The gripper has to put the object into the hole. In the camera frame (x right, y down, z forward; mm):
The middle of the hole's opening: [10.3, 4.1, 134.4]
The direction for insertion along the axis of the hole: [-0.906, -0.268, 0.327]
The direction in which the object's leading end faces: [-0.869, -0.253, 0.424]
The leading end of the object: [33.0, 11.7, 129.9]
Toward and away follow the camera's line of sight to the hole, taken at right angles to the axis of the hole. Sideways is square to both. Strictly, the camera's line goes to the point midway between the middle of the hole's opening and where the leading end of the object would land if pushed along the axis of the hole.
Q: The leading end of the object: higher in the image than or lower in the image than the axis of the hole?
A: Lower
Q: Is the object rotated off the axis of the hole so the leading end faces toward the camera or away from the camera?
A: Away
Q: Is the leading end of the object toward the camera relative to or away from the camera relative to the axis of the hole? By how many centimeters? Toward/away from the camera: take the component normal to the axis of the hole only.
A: 0.4 cm away
